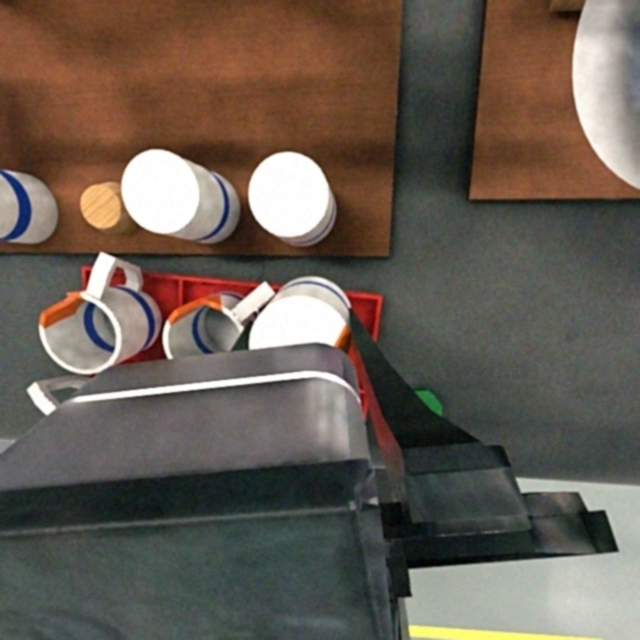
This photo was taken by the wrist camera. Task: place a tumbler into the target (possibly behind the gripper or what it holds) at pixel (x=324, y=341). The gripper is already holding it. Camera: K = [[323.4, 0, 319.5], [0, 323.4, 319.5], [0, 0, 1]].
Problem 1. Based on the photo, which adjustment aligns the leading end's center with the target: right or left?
right
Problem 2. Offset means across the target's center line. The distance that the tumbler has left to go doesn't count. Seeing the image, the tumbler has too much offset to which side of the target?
The left
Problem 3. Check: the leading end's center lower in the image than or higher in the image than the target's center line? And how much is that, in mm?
28.9 mm higher
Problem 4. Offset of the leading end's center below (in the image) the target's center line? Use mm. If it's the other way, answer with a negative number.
-28.9
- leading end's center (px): (310, 318)
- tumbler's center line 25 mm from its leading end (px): (307, 326)
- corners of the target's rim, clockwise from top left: (280, 289), (378, 299), (366, 390), (274, 380)
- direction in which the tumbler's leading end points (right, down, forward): [0.04, -0.20, 0.98]
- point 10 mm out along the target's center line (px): (324, 344)
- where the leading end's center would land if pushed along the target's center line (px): (315, 305)
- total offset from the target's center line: 29.7 mm
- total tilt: 1 deg
